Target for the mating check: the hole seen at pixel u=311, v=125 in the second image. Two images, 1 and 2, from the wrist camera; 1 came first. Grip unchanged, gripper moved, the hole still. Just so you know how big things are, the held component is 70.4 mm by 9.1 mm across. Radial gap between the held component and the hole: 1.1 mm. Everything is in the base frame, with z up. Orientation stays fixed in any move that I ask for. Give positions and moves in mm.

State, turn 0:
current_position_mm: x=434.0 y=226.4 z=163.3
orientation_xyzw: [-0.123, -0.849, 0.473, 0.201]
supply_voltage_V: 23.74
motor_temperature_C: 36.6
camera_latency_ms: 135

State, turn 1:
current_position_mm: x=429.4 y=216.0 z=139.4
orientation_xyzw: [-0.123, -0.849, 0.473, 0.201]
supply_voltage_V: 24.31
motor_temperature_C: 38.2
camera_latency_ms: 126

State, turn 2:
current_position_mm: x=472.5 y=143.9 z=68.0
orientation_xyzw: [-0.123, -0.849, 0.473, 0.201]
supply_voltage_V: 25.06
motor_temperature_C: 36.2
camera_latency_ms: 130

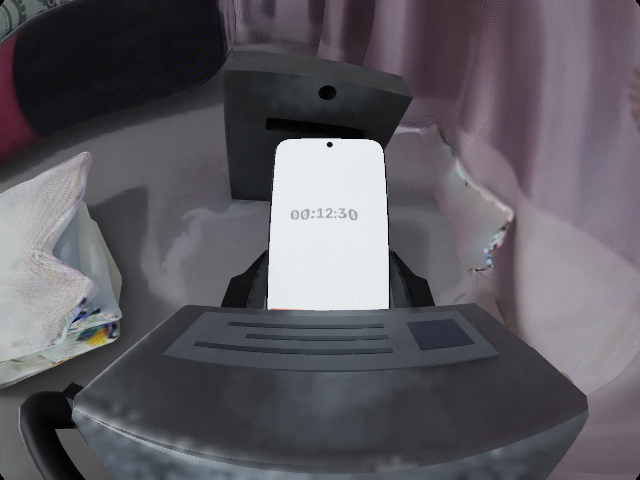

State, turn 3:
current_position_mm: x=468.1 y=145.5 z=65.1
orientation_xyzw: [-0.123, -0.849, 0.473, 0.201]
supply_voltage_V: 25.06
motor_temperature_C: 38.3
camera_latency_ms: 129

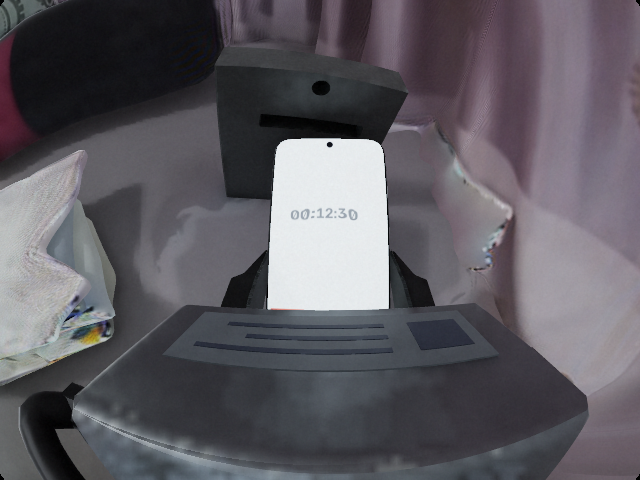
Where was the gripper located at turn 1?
x=429.4 y=216.0 z=139.4
